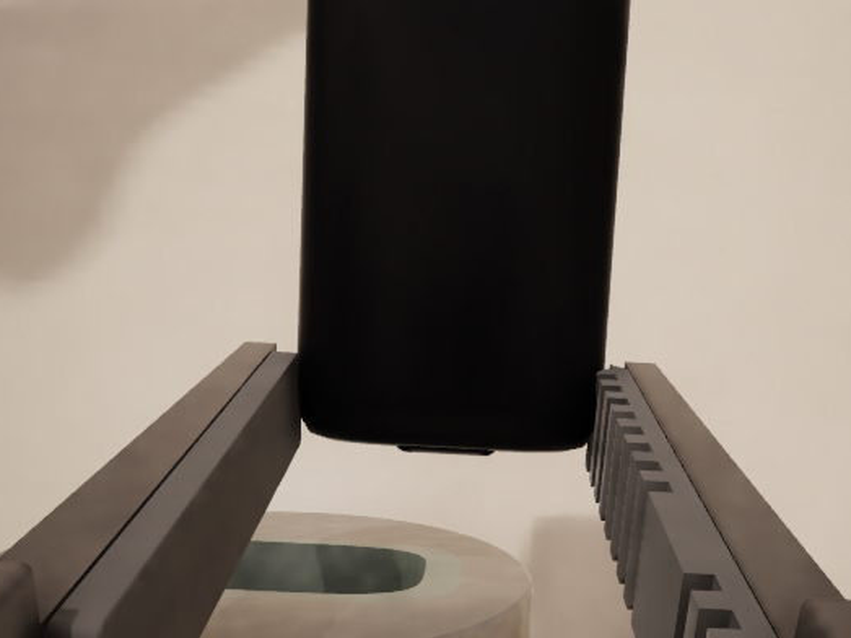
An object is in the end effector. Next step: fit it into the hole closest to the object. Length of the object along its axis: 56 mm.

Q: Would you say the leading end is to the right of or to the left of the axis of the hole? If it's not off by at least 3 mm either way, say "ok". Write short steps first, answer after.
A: Leading end at (448, 444), hole at (265, 563)
Gap along the axis ≈ 15.6 mm
Pushed straight in, it lands at (442, 571)
Its miss has a component of 176.3 px to the right
Scale that way ≈ 8.27 px/mm
Offset = 176.3 / 8.27 = 21.3 mm
Answer: Right

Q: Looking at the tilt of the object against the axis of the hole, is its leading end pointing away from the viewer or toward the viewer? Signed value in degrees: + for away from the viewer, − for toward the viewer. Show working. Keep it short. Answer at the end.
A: If it were straight, the object would be seen about 83° from end-on
It's seen about 80° from end-on
Its tail end leans 83 - 80 = 3° toward the viewer, so its leading end points away from the viewer
Answer: 3
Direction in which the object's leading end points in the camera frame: [-0.05, 0.99, 0.12]
